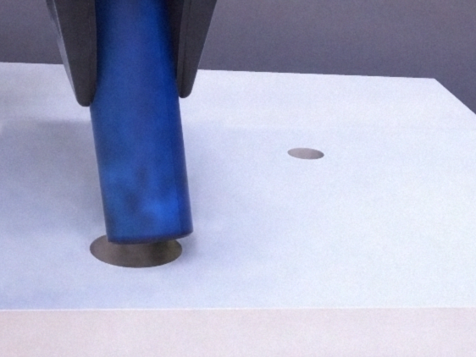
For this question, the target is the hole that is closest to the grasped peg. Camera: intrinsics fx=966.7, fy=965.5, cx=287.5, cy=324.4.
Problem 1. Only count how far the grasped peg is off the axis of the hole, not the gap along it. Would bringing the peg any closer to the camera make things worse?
Yes

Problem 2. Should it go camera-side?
No.

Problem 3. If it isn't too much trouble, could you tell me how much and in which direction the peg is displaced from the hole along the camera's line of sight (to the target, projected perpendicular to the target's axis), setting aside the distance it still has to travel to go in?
4 mm toward the camera

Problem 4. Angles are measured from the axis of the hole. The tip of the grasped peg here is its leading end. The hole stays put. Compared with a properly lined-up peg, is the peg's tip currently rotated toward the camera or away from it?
The tip is rotated 17° toward the camera.

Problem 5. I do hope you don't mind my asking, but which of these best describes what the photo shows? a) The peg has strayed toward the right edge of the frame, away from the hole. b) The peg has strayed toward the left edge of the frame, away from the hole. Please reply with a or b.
a

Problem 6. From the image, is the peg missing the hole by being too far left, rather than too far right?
No

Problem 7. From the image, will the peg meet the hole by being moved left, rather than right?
Yes

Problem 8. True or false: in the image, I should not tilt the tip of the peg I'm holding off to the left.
False

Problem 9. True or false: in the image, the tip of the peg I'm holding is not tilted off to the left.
True
